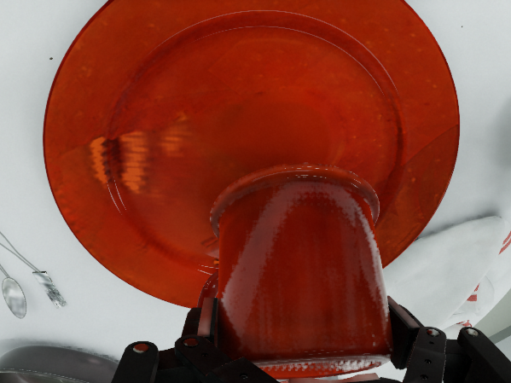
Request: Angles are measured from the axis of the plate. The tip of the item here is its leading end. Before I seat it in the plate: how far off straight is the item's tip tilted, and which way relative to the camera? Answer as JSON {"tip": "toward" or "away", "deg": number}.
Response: {"tip": "toward", "deg": 16}
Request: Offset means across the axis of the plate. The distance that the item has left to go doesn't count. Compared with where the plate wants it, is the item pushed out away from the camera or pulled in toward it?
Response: Pushed out
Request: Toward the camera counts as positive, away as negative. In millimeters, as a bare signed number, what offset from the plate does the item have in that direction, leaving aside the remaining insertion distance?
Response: -15.6
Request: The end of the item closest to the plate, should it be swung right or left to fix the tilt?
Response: It should be swung left.
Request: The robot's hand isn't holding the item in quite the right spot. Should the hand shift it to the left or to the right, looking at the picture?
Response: It should shift it to the left.
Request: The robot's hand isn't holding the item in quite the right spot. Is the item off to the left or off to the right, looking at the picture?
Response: It's off to the right.
